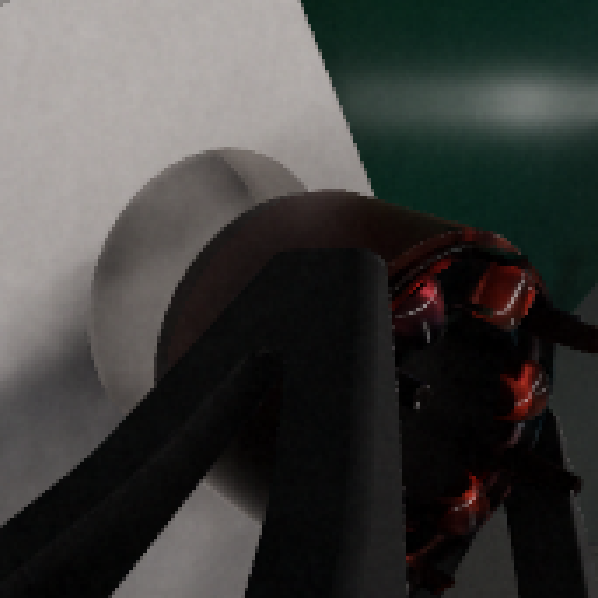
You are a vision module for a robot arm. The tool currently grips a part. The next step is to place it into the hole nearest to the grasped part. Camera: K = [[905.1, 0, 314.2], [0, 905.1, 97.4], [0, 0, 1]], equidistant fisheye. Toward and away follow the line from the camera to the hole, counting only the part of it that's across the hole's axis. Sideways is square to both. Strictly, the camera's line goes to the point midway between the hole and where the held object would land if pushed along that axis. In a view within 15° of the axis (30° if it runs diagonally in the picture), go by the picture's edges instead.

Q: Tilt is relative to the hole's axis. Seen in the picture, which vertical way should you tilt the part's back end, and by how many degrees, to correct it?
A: Up, 5°
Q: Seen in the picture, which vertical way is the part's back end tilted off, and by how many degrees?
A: Down, 5°
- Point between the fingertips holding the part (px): (436, 341)
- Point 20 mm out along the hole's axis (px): (304, 328)
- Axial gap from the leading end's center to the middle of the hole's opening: 17 mm
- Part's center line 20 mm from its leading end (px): (379, 388)
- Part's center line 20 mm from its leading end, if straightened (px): (384, 376)
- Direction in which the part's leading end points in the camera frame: [-0.65, -0.13, 0.75]
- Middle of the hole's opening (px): (221, 299)
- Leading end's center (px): (286, 341)
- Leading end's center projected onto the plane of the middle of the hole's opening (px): (216, 315)
